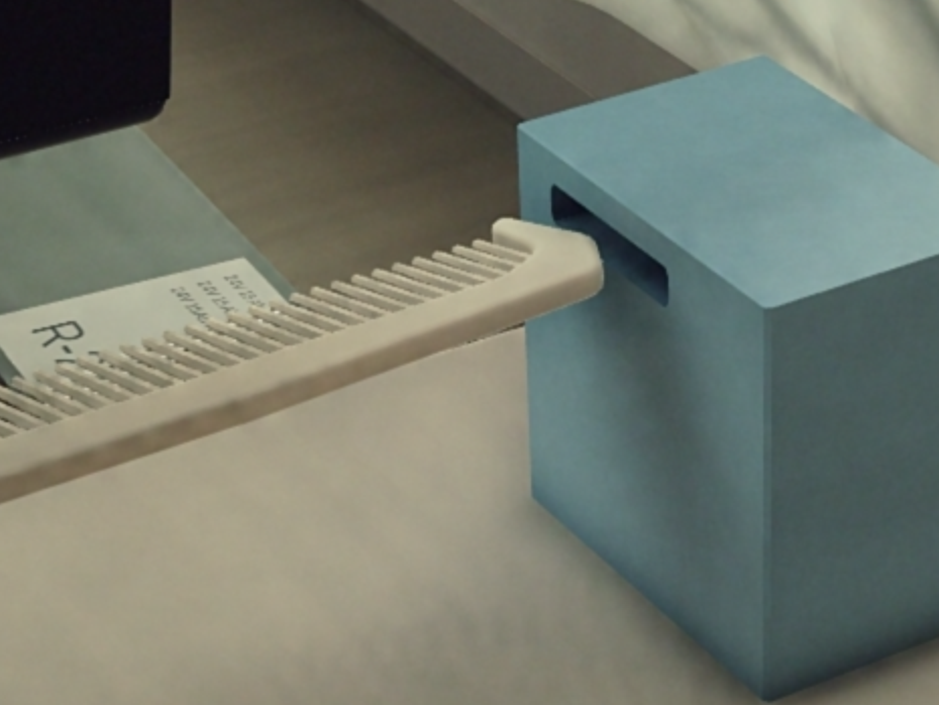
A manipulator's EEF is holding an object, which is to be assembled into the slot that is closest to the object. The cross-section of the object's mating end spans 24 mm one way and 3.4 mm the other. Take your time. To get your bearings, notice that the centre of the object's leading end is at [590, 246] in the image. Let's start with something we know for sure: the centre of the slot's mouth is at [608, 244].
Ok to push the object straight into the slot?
No. Turn the object 8 degrees clockwise, as seen from its back end. Then push it straight in.
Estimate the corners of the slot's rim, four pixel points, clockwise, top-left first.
[550, 181], [668, 269], [668, 310], [551, 221]
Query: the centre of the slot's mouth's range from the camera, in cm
39.2 cm
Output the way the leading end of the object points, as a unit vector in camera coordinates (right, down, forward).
[0.84, -0.29, 0.45]
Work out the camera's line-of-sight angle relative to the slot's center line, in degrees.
63 degrees
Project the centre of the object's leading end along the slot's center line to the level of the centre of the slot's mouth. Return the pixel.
[608, 240]
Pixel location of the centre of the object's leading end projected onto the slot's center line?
[591, 249]
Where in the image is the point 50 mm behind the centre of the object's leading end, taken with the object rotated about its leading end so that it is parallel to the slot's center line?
[193, 367]
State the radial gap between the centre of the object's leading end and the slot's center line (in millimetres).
0 mm
